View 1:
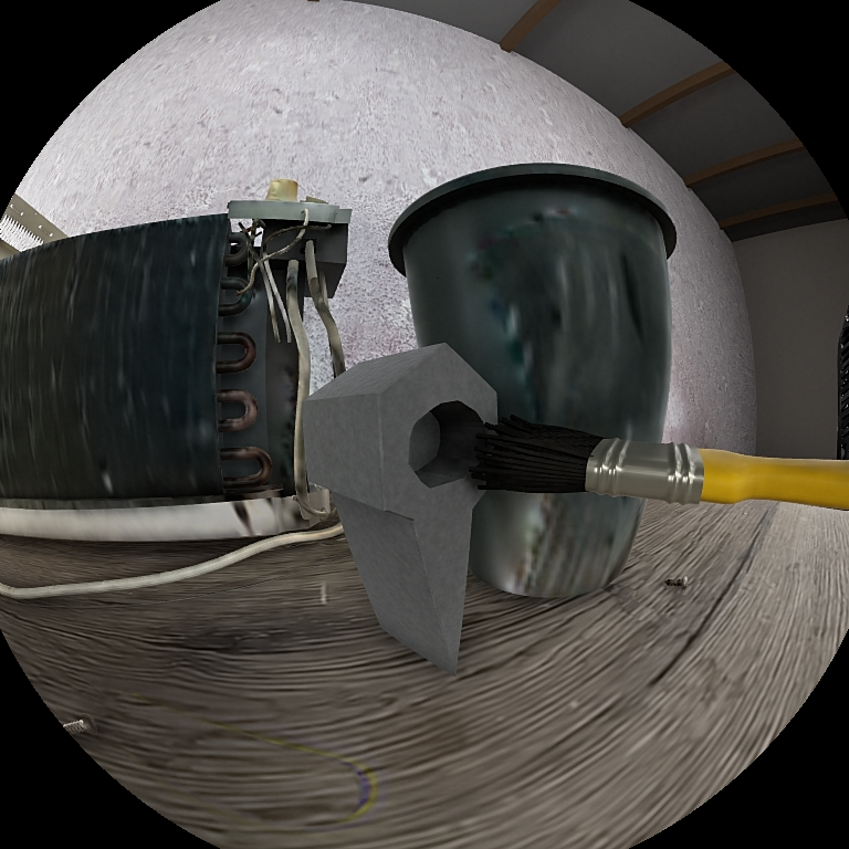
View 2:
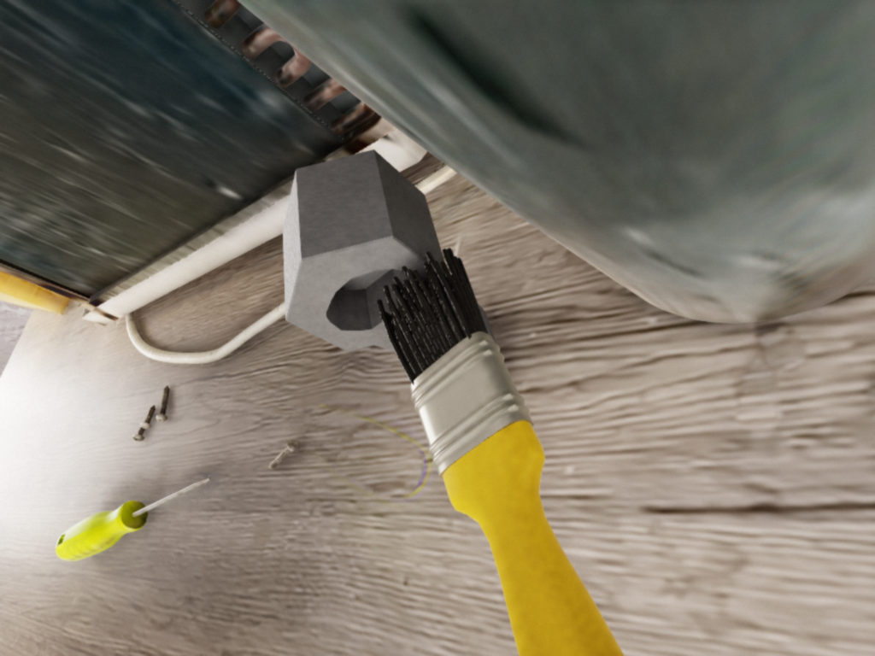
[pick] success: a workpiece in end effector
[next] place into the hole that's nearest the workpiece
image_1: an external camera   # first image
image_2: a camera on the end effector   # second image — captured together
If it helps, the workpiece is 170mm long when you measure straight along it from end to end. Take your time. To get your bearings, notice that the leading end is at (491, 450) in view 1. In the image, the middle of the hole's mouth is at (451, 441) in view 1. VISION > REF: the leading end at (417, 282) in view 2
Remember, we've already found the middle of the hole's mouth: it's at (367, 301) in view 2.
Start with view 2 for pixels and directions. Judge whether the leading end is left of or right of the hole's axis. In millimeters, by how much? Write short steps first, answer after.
Leading end at (417, 282), hole at (367, 301)
Gap along the axis ≈ 1.4 mm
Pushed straight in, it lands at (416, 278)
Its miss has a component of 52.0 px right
Scale that way ≈ 3.36 px/mm
Offset = 52.0 / 3.36 = 15.5 mm
Answer: Right, 15.5 mm
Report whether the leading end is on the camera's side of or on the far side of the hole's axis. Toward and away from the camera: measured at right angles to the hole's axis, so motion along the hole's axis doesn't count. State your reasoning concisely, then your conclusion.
View 2: leading end at (417, 282), hole at (367, 301)
View 1: leading end at (491, 450), hole at (451, 441)
Let g be the gap along the axis, d the offset away from view 2's camera, and s the offset to the right in view 2
s ≈ 15.5 mm
In view 2 it looks -3.3 mm out along the axis: 0.74 g + 0.67 d - 0.04 s = -3.3
In view 1 it looks 11.8 mm out along the axis: 0.75 g - 0.28 d + 0.6 s = 11.8
Solving: g = 1.3 mm, d = -5.4 mm
Answer: Camera's side
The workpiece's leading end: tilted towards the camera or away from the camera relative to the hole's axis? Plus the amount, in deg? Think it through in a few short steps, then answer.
Leading end at (417, 282)
50 mm back along its center line: (474, 425)
If it were straight, that would be at (453, 431)
The difference has a component of 0.9 px towards the camera
At about 2.0 px/mm, that's 0.9 / 2.0 = 0.4 mm
Its tail end leans asin(0.4 / 50) = 0° that way
Answer: 0°
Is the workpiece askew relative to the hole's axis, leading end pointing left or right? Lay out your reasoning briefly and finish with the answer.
Leading end at (417, 282)
50 mm back along its center line: (474, 425)
If it were straight, that would be at (453, 431)
The difference has a component of 22.0 px right
At about 4.2 px/mm, that's 22.0 / 4.2 = 5.2 mm
Its tail end leans asin(5.2 / 50) = 6° that way, so its leading end points left
Answer: Left
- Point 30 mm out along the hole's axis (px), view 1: (562, 448)
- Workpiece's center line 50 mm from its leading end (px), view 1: (669, 469)
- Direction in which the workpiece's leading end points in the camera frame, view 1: [-0.76, -0.06, 0.65]
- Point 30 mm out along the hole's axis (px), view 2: (381, 383)
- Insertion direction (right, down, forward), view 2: [-0.20, -0.76, 0.62]
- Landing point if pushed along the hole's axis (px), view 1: (487, 449)
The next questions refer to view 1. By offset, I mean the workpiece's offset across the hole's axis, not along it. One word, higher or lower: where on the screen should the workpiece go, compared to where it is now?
higher
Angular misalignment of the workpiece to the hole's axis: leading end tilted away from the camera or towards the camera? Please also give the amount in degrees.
Towards, 6°
